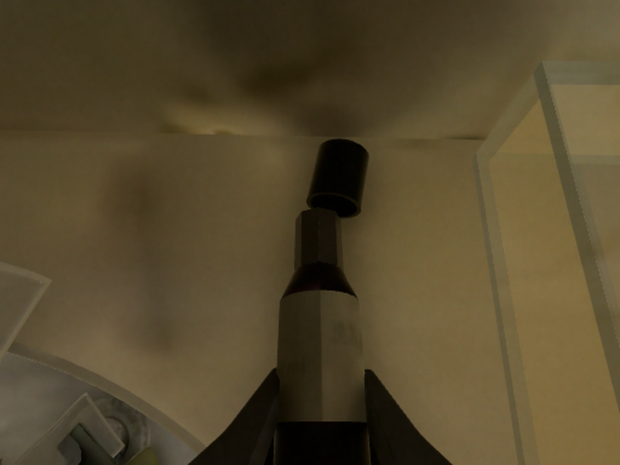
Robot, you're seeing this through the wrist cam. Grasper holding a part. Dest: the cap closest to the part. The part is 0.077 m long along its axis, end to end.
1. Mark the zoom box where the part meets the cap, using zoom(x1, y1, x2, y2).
zoom(180, 150, 470, 440)
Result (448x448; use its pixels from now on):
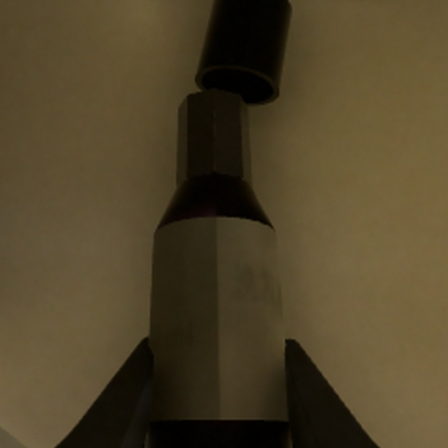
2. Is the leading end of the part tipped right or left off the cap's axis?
left
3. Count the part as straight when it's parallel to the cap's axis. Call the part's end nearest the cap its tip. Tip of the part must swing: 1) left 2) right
2
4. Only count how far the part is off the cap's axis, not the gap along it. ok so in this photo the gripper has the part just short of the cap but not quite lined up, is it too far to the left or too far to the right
too far to the left
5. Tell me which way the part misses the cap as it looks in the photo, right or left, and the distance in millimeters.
Left, 4.6 millimeters
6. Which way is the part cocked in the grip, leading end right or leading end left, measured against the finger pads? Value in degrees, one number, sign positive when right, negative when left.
-1
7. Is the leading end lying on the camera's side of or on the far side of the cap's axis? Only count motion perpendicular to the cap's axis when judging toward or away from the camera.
camera's side
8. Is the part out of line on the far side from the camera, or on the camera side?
On the camera side, 1.6 mm.
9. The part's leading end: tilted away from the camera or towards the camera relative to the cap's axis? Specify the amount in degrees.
away, 9°
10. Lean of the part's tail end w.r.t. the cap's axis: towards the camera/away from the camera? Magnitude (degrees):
towards, 9°
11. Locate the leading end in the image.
[213, 108]
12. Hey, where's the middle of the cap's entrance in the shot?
[236, 86]
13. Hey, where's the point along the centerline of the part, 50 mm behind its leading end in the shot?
[216, 331]
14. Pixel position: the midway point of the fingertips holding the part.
[219, 362]
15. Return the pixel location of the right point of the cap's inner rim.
[273, 93]
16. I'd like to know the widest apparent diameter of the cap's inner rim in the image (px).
73 px
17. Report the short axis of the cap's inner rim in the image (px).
33 px
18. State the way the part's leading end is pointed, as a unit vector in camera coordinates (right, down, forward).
[0.00, -0.86, 0.51]
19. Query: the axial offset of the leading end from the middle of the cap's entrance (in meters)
0.0075 m
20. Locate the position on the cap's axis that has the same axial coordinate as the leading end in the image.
[231, 114]
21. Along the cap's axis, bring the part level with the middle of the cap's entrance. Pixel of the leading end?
[218, 80]
